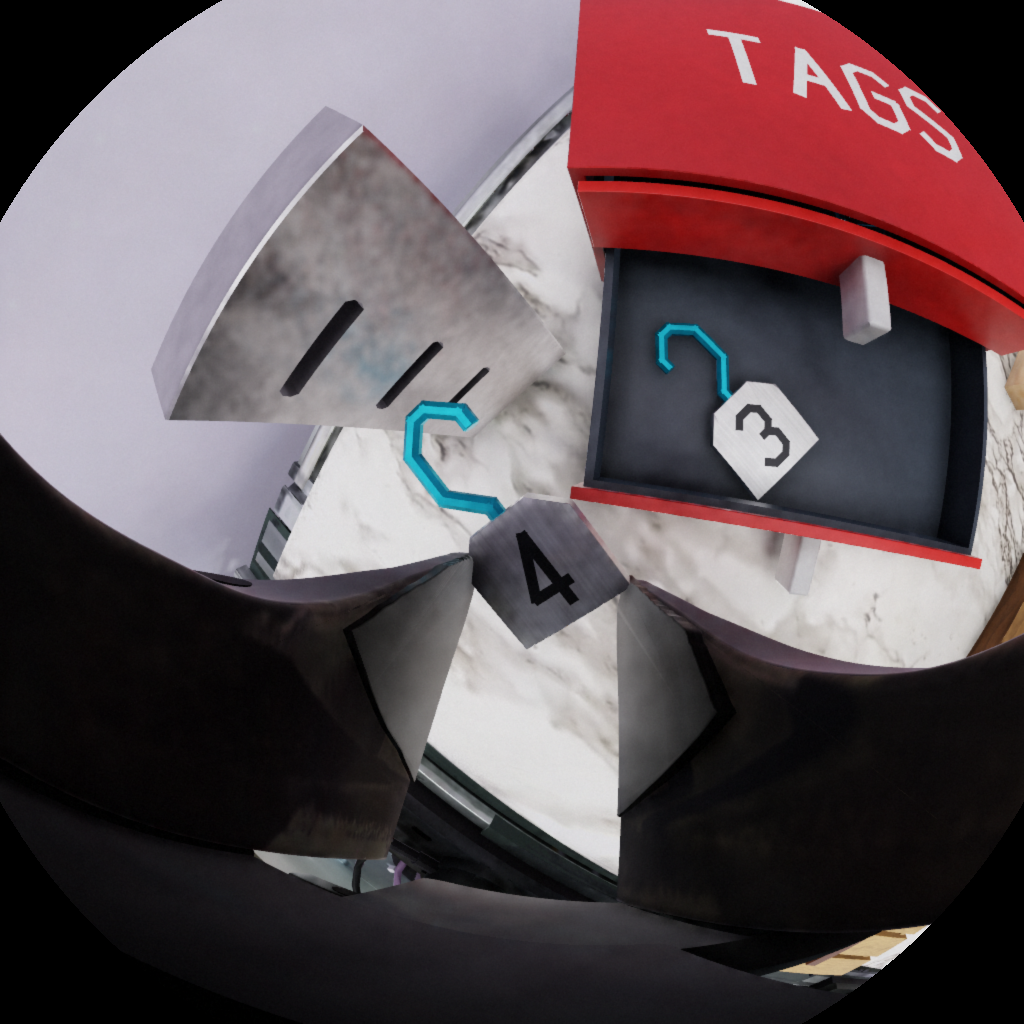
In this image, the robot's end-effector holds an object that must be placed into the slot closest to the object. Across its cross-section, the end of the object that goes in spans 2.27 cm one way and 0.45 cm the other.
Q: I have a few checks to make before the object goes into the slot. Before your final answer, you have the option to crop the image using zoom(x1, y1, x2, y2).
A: zoom(290, 240, 720, 670)
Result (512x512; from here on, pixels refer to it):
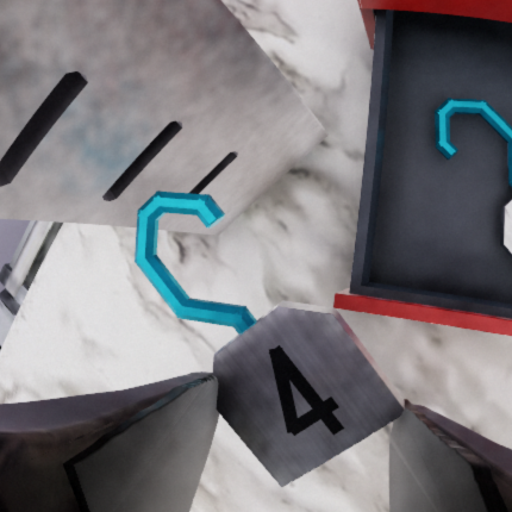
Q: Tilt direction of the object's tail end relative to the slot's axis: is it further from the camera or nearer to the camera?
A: further
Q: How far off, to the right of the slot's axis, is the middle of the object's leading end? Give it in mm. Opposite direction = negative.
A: -3.8
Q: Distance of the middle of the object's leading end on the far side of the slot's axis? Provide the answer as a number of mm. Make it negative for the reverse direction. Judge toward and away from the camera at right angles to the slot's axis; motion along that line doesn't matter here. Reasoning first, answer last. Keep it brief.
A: Leading end at (148, 200), slot at (141, 161)
Gap along the axis ≈ 5.0 mm
Pushed straight in, it lands at (136, 184)
Its miss has a component of 14.8 px further from the camera
Scale that way ≈ 2.16 px/mm
Offset = 14.8 / 2.16 = 6.9 mm
Answer: 6.9
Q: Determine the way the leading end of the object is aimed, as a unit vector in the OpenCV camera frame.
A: [-0.62, -0.79, -0.05]
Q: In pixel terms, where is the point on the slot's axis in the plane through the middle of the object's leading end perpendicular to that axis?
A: (154, 178)
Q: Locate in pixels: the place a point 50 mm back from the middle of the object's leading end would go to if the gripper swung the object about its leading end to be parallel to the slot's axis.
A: (292, 383)
